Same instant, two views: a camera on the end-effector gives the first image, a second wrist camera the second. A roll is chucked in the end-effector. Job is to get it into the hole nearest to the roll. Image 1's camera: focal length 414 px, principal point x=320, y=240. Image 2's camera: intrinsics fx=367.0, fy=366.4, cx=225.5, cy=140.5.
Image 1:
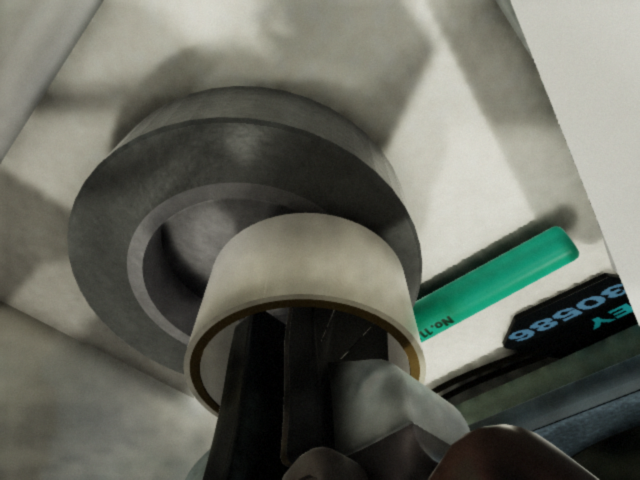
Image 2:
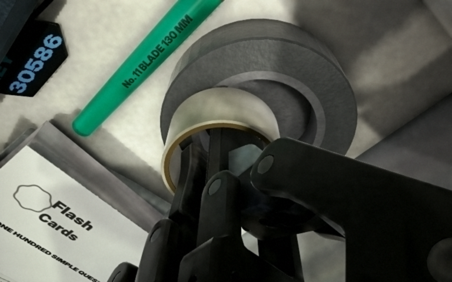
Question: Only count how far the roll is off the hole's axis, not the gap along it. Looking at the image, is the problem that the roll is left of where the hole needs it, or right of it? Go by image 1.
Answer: It's right of it.
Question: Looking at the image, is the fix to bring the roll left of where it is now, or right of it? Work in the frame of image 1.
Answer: The fix is to bring it left.
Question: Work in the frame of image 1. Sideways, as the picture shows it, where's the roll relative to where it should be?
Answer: Too far right
